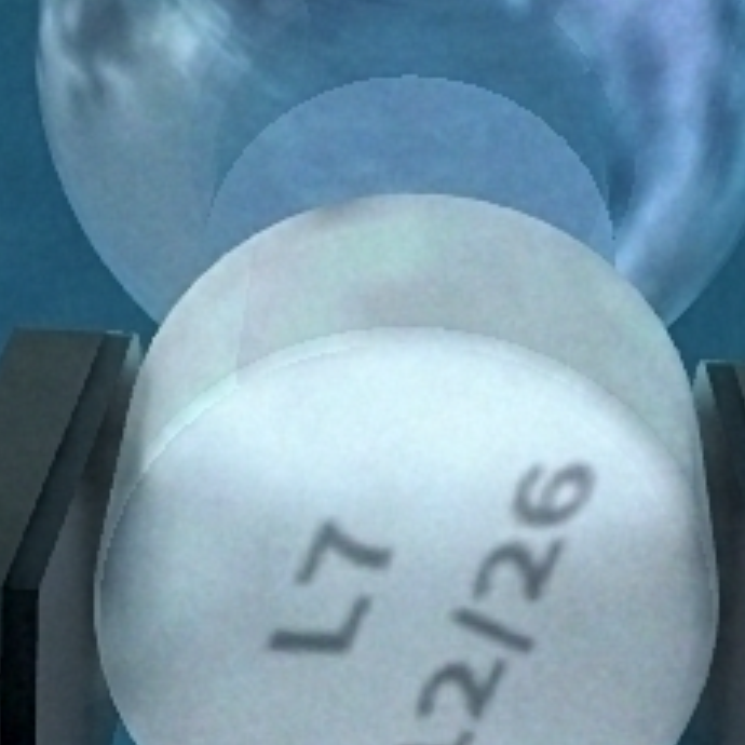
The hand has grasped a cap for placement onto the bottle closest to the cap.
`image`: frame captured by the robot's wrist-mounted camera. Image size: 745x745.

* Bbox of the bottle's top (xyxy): [205, 80, 614, 450]
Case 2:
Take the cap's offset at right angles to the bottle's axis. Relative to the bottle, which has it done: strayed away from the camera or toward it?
away
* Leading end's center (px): (413, 456)
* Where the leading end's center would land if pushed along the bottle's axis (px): (414, 297)
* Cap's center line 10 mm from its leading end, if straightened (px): (412, 549)
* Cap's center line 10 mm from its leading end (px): (411, 546)
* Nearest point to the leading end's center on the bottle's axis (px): (407, 426)
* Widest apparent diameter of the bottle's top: 416 px
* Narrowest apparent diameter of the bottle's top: 370 px
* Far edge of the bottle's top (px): (407, 455)
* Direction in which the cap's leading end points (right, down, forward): [-0.02, -0.32, 0.95]
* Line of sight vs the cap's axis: 28°
